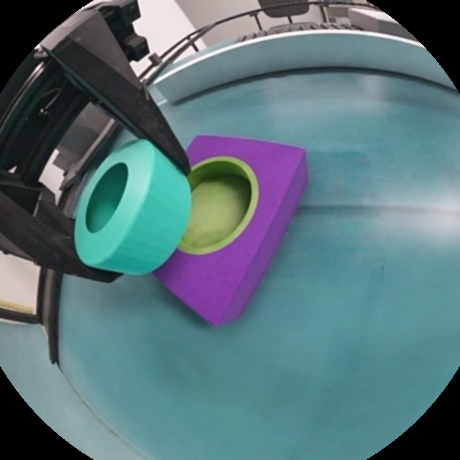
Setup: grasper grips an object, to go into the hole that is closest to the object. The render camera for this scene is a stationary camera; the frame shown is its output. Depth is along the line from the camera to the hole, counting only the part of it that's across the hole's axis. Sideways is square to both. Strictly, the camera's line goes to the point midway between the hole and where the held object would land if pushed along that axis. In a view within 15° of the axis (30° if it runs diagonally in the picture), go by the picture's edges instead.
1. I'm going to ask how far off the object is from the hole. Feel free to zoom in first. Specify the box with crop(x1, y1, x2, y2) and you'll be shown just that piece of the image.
crop(20, 70, 280, 330)
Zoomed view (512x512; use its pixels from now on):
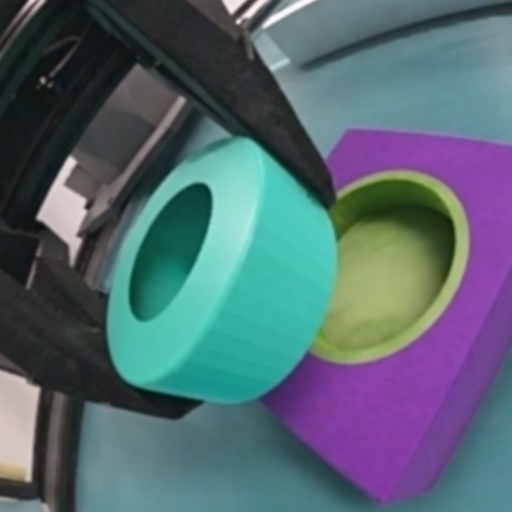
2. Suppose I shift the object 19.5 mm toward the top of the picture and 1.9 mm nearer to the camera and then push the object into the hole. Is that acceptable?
Not yet. Tilt the object's tail end 3.5° further from the camera, pivoting on its leading end. Then make that move, and slide it straight in.
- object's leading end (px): [244, 289]
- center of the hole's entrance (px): [363, 256]
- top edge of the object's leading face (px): [307, 195]
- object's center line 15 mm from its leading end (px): [183, 258]
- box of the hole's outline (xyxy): [290, 179, 455, 350]
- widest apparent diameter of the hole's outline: 192 px
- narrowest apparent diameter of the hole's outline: 143 px
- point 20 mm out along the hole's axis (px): [309, 209]
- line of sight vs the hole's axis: 43.0°
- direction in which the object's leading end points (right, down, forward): [0.36, 0.29, 0.89]
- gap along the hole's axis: 21.0 mm
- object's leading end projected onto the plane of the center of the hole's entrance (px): [311, 323]
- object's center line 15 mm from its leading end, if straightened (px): [181, 256]
